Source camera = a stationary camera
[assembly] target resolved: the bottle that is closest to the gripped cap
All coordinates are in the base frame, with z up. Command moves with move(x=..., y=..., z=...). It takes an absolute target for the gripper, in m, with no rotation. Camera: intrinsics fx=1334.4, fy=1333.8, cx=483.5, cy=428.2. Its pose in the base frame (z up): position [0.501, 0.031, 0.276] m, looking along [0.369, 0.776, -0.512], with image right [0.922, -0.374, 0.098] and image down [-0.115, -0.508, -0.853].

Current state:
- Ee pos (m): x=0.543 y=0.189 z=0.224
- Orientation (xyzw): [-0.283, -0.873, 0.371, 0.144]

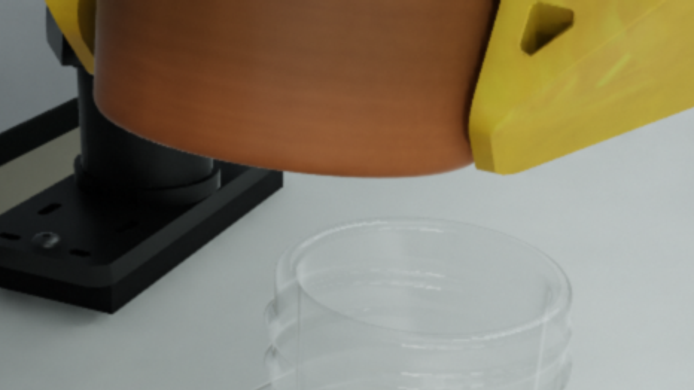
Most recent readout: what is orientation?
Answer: [-0.283, -0.873, 0.371, 0.144]
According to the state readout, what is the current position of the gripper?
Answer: x=0.543 y=0.189 z=0.224
